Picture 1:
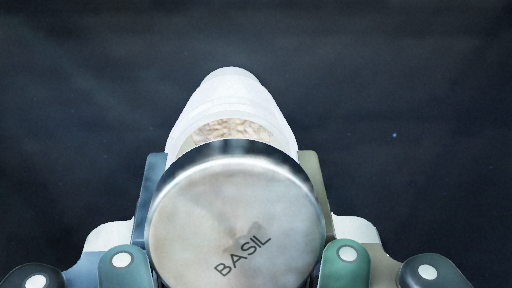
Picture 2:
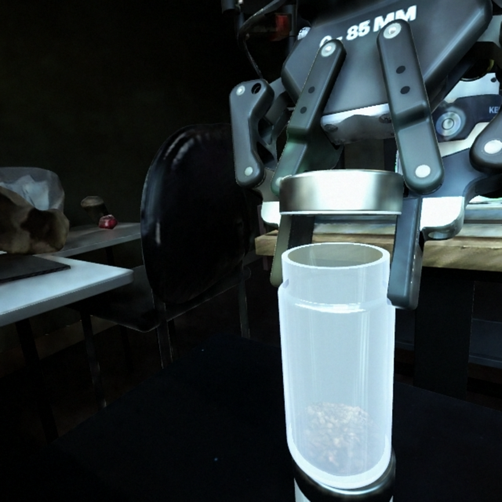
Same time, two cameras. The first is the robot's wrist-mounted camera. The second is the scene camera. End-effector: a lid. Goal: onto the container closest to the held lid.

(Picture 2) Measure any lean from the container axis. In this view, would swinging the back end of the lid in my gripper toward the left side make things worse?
No
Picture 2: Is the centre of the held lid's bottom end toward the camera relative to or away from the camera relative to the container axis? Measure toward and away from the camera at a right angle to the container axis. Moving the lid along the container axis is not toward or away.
Away
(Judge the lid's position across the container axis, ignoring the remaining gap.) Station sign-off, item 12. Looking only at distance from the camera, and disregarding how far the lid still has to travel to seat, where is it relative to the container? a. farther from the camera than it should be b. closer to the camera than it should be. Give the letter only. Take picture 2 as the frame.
a
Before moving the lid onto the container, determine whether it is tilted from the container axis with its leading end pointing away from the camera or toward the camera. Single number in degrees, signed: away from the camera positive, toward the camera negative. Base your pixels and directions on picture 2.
-9
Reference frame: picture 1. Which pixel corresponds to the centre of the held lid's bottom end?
(234, 213)
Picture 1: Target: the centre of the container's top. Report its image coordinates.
(232, 175)
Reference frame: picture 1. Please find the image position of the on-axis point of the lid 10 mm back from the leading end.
(235, 234)
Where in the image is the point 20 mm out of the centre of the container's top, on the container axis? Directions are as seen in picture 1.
(232, 199)
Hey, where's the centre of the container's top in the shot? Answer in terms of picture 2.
(333, 253)
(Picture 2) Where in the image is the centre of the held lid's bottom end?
(337, 214)
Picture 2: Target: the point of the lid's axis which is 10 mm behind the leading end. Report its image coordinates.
(338, 188)
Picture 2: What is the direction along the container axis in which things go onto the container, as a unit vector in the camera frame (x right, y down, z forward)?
[0.08, 0.97, 0.22]
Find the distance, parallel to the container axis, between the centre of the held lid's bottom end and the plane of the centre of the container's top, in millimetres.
13.4 mm
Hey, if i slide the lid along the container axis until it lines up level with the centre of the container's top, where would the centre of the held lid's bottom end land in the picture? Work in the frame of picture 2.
(338, 249)
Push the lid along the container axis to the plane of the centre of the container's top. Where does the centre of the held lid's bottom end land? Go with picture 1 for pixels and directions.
(234, 196)
